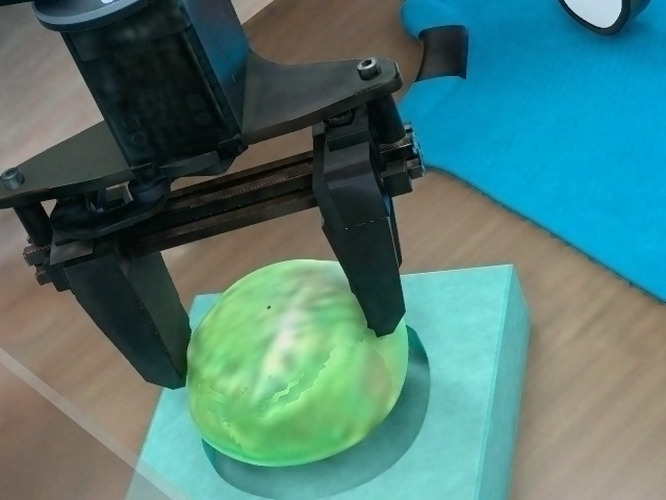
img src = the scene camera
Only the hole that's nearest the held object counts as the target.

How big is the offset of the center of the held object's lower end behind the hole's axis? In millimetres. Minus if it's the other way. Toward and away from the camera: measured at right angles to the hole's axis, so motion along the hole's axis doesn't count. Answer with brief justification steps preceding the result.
Bottom at (302, 376), hole at (317, 401)
Gap along the axis ≈ 7.2 mm
Pushed straight in, it lands at (311, 394)
Its miss has a component of 9.3 px away from the viewer
Scale that way ≈ 2.58 px/mm
Offset = 9.3 / 2.58 = 3.6 mm
Final answer: 3.6
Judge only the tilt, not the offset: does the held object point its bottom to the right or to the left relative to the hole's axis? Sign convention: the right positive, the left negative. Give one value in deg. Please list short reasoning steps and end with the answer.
Bottom at (302, 376)
20 mm back along its center line: (276, 326)
If it were straight, that would be at (277, 325)
The difference has a component of 1.7 px to the left
At about 3.89 px/mm, that's 1.7 / 3.89 = 0.4 mm
Its top leans asin(0.4 / 20) = 1° that way, so its bottom points to the right
Final answer: 1
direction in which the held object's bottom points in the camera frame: [0.33, 0.70, 0.63]
